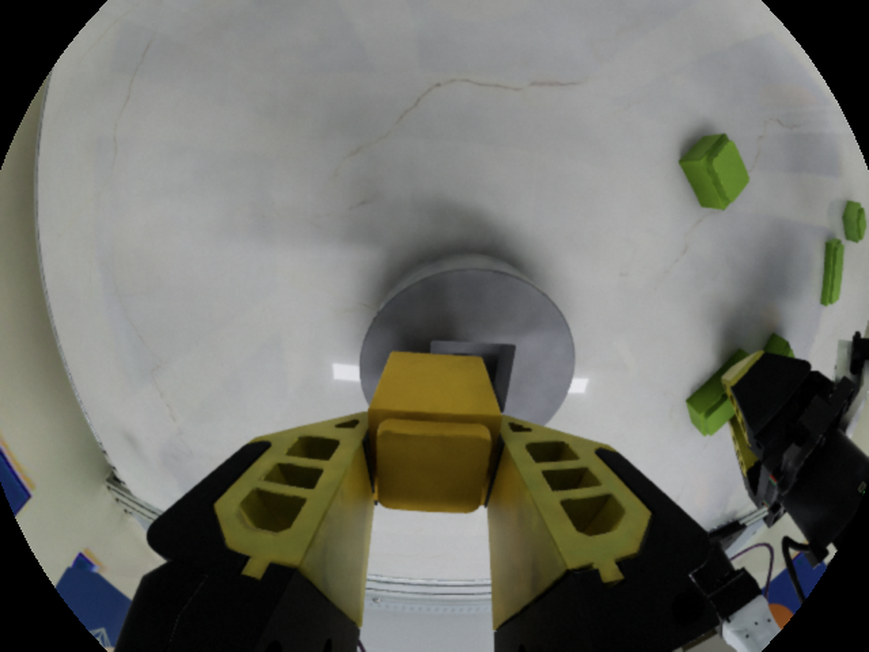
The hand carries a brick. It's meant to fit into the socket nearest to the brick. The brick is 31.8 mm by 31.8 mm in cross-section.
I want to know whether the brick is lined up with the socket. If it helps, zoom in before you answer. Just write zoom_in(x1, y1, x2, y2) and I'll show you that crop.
zoom_in(330, 260, 570, 500)
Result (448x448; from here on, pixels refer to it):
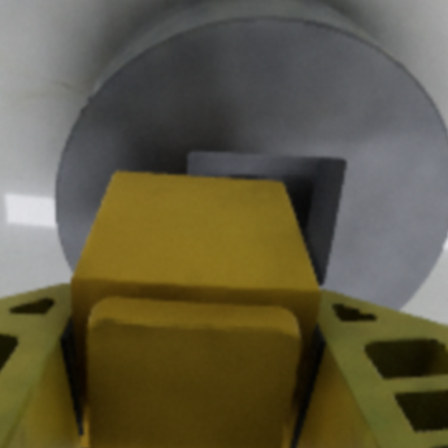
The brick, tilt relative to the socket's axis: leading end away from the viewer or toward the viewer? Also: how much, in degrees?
Away, 6°
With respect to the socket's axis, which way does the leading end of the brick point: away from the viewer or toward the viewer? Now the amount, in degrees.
Away, 6°
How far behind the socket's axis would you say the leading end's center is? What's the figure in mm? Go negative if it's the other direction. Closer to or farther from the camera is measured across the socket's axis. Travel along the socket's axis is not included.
-4.1
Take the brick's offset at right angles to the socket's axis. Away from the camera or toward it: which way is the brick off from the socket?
toward
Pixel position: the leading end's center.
[193, 252]
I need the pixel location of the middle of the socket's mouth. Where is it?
[261, 224]
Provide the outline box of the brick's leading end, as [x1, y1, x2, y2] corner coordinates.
[111, 170, 285, 323]
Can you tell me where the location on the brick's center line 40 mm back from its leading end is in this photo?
[189, 390]
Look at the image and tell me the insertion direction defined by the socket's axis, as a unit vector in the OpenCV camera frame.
[0.01, -0.37, 0.93]
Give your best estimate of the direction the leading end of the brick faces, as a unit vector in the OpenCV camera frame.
[0.01, -0.27, 0.96]
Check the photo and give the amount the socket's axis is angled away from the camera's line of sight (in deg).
32°
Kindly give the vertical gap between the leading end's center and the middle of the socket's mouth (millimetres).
15.3 mm
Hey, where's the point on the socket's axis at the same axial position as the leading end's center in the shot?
[267, 264]
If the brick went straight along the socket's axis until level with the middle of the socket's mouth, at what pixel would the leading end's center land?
[194, 212]
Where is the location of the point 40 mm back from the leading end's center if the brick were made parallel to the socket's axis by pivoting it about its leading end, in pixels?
[189, 410]
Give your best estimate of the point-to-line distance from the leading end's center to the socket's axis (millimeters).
14.7 mm
